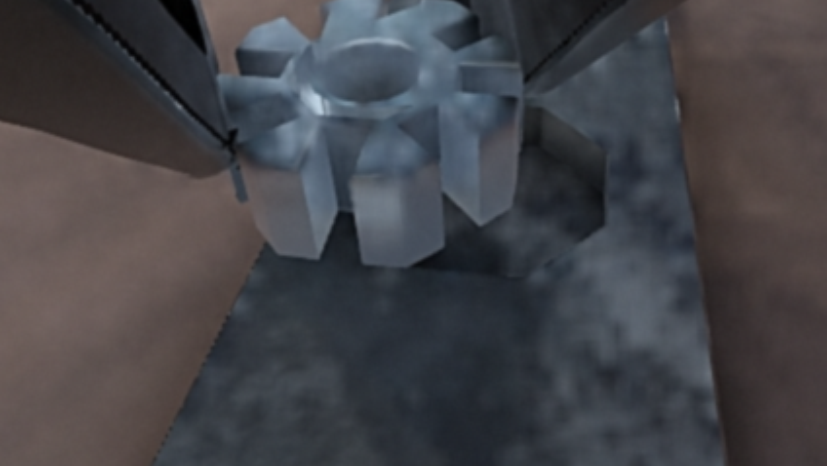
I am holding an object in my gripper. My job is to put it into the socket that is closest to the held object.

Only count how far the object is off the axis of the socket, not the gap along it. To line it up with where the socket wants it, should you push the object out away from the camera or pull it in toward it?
Push out
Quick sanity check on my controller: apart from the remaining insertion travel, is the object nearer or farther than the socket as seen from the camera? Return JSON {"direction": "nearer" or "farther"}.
{"direction": "nearer"}
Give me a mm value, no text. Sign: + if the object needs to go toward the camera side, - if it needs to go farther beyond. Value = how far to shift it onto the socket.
-6.3
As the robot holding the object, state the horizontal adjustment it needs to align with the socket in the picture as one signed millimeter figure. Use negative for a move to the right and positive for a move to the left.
-11.8 mm
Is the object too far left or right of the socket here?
left
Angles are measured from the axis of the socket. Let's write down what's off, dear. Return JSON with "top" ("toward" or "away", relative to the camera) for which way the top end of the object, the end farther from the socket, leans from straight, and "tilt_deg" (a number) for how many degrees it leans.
{"top": "toward", "tilt_deg": 3}
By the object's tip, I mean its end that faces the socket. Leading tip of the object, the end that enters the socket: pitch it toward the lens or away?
Toward the lens
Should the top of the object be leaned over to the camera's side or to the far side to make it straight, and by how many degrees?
To the far side, 3 degrees.
